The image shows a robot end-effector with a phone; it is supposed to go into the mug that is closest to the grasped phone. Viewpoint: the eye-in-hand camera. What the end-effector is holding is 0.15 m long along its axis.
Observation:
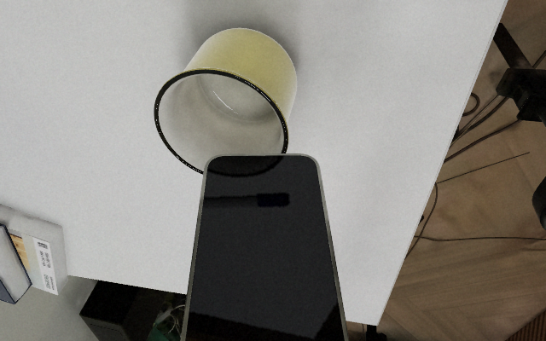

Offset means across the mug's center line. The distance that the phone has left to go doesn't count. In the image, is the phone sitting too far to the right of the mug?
Yes
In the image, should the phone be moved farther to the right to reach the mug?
No
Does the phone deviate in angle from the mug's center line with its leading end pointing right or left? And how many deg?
Left, 12.8°
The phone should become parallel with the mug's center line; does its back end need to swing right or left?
Left
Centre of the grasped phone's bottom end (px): (262, 157)
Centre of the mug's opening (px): (219, 133)
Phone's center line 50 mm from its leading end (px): (263, 218)
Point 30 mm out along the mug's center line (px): (205, 161)
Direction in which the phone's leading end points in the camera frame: [-0.03, -0.73, 0.68]
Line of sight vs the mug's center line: 42.3°
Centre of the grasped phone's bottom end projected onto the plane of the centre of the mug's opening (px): (265, 145)
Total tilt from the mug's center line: 12.8°
